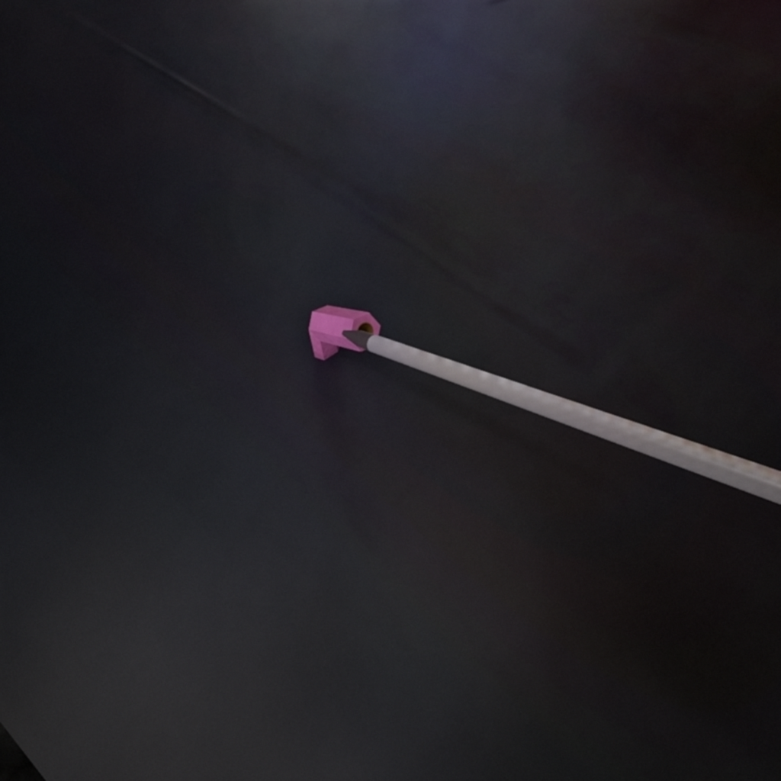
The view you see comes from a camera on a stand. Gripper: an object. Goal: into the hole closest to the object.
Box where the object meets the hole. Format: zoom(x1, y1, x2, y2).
zoom(280, 280, 410, 410)
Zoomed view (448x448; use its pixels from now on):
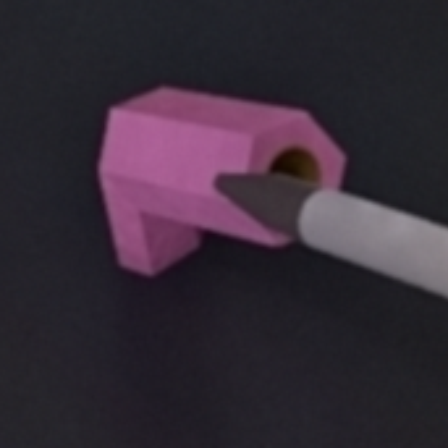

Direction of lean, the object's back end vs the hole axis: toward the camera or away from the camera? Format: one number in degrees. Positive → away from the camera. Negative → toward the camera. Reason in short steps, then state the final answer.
If it were straight, the object would be seen about 34° from end-on
It's seen about 39° from end-on
Its back end leans 39 - 34 = 5° away from the camera, so its leading end points toward the camera
So: 5

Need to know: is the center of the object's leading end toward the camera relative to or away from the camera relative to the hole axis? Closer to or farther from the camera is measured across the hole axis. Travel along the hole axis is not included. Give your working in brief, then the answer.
Leading end at (217, 180), hole at (293, 180)
Gap along the axis ≈ 2.2 mm
Pushed straight in, it lands at (202, 177)
Its miss has a component of 89.6 px toward the camera
Scale that way ≈ 9.84 px/mm
Offset = 89.6 / 9.84 = 9.1 mm
So: Toward

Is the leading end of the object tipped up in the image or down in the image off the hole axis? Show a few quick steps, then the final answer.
Leading end at (217, 180)
20 mm back along its center line: (378, 237)
If it were straight, that would be at (365, 215)
The difference has a component of 19.8 px down in the image
At about 13.54 px/mm, that's 19.8 / 13.54 = 1.5 mm
Its back end leans asin(1.5 / 20) = 4° that way, so its leading end points up in the image
So: Up
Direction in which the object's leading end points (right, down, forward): [-0.66, -0.28, 0.70]
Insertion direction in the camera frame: [-0.61, -0.20, 0.77]
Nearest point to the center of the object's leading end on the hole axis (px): (308, 183)
